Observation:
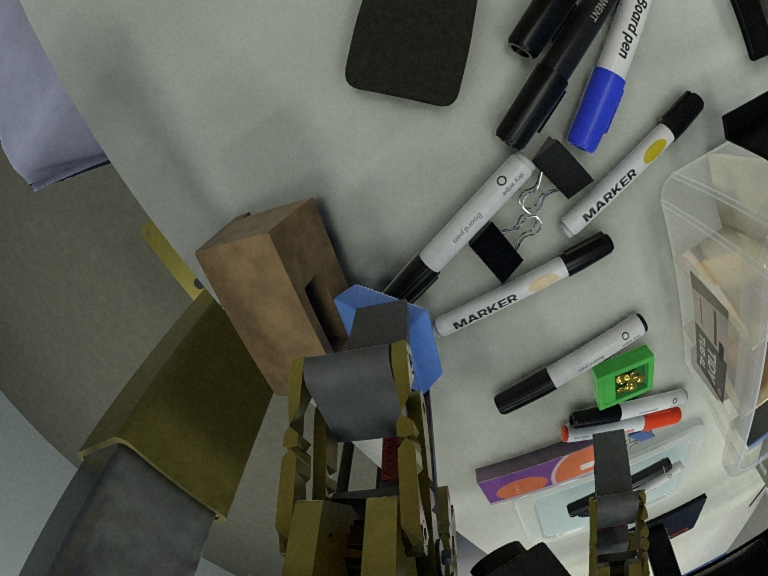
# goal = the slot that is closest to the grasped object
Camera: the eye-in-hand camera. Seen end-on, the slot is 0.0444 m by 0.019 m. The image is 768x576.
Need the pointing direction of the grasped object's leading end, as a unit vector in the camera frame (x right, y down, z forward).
[-0.66, -0.23, 0.71]
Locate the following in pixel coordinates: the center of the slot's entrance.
[328, 314]
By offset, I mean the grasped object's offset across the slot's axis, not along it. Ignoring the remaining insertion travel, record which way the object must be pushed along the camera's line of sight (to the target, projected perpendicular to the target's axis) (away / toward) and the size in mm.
Toward, 18.0 mm
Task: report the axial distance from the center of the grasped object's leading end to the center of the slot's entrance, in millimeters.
6.5
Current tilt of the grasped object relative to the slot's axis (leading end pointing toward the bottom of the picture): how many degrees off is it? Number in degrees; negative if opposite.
-20
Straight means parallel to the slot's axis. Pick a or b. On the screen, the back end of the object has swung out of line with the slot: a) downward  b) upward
a
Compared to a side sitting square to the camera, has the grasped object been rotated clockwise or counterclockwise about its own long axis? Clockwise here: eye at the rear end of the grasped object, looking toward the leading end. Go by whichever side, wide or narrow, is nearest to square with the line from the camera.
Clockwise
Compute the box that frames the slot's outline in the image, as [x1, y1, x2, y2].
[303, 269, 348, 357]
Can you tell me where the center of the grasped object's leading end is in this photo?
[355, 321]
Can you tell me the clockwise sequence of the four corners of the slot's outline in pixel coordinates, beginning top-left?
[319, 269], [348, 336], [336, 357], [303, 289]
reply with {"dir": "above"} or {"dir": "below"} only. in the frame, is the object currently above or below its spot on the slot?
{"dir": "below"}
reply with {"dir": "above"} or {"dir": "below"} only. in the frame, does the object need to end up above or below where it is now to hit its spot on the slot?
{"dir": "above"}
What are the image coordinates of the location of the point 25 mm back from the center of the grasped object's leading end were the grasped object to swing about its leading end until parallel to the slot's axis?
[396, 318]
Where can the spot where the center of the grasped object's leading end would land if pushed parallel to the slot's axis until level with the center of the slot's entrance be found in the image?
[345, 322]
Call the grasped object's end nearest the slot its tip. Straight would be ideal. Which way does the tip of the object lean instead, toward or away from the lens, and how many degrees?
Away from the lens, 24°
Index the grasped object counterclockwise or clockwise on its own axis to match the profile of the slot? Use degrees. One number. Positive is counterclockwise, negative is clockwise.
-1
